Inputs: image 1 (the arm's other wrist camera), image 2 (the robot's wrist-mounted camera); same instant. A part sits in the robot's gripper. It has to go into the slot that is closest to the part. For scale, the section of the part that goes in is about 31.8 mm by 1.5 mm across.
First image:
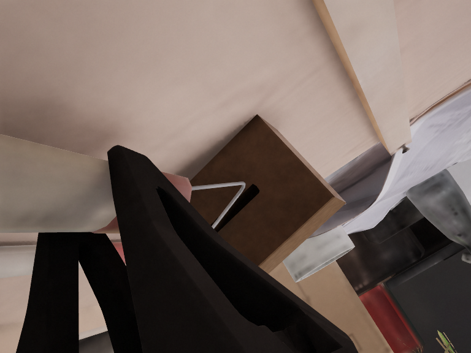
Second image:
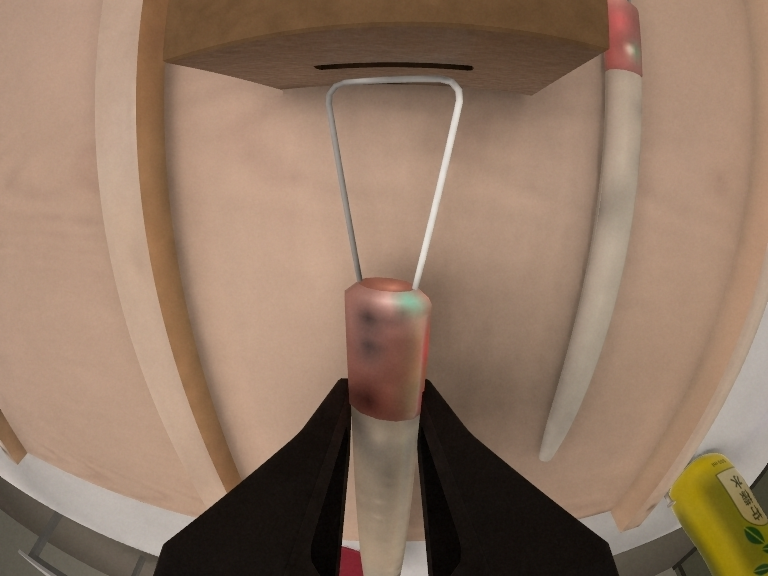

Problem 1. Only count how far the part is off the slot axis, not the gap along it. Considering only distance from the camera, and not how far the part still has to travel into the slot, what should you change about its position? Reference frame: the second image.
Move it closer to the camera
